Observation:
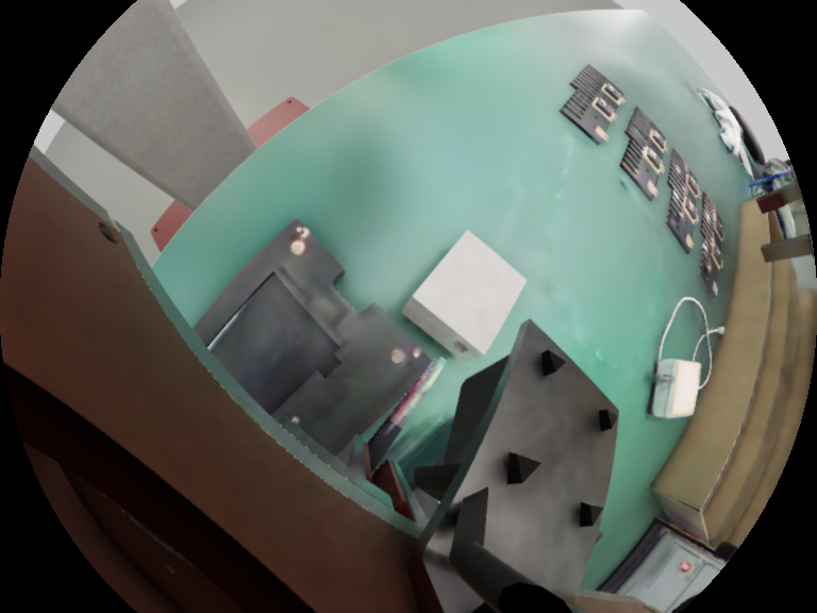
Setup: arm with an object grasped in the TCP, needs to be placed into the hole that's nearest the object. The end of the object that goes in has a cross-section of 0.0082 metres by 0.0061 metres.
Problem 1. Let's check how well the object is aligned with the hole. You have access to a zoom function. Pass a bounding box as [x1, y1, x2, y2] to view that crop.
[380, 320, 490, 430]
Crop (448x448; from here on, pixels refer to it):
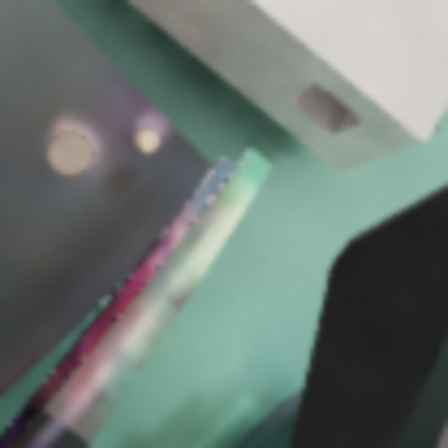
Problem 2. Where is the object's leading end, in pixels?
[246, 160]
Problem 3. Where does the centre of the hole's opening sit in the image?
[325, 110]
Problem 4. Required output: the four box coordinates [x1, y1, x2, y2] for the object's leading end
[222, 148, 273, 172]
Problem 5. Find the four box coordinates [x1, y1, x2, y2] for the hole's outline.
[287, 82, 365, 135]
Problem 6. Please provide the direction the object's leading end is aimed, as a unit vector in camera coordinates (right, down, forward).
[0.57, -0.70, 0.42]
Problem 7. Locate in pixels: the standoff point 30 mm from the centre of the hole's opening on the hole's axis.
[188, 310]
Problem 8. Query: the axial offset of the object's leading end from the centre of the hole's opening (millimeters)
12
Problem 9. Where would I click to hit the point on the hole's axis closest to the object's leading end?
[273, 188]
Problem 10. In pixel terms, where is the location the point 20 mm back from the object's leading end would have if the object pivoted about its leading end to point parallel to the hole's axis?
[148, 299]
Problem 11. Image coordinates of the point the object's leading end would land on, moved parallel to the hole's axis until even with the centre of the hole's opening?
[301, 81]
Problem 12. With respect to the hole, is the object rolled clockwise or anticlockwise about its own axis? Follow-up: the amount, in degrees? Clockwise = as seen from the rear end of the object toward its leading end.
Unclear from this view: probably between 11° clockwise and 18° anticlockwise. A closer look or another angle would help.
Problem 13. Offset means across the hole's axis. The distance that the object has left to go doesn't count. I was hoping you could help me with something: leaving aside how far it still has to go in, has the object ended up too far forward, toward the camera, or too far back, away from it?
forward
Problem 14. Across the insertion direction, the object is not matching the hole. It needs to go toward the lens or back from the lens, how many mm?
Back from the lens, 3 mm.
